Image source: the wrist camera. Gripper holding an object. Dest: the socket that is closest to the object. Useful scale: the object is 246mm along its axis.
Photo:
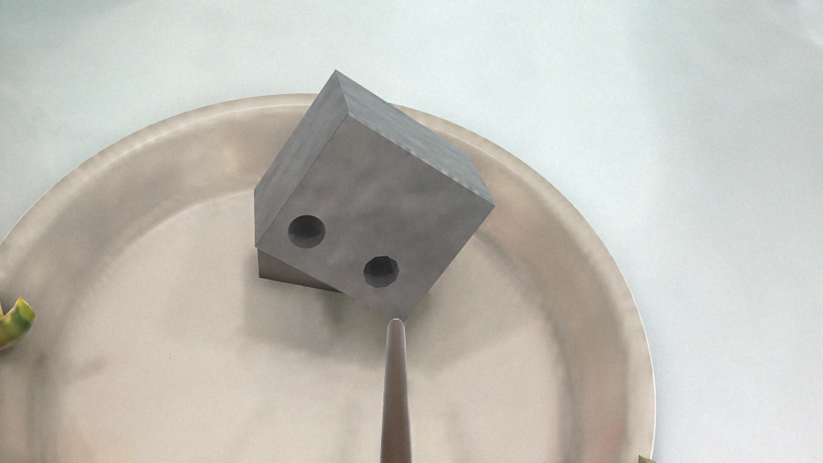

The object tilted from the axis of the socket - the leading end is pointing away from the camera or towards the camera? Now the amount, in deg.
13 degrees away
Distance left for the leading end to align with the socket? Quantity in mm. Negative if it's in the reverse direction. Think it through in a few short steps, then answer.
Leading end at (396, 324), socket at (381, 272)
Gap along the axis ≈ 22.3 mm
Pushed straight in, it lands at (383, 277)
Its miss has a component of 0.4 px right
Scale that way ≈ 3.81 px/mm
Offset = 0.4 / 3.81 = 0.1 mm
Answer: 0.1
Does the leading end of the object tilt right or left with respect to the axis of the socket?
Right
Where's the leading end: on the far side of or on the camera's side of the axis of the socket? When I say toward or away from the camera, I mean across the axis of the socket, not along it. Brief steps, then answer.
Leading end at (396, 324), socket at (381, 272)
Gap along the axis ≈ 22.3 mm
Pushed straight in, it lands at (383, 277)
Its miss has a component of 5.8 px away from the camera
Scale that way ≈ 3.25 px/mm
Offset = 5.8 / 3.25 = 1.8 mm
Answer: Far side
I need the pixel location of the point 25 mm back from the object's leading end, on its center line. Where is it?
(396, 369)
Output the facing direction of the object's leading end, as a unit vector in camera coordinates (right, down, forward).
[-0.02, -0.28, 0.96]
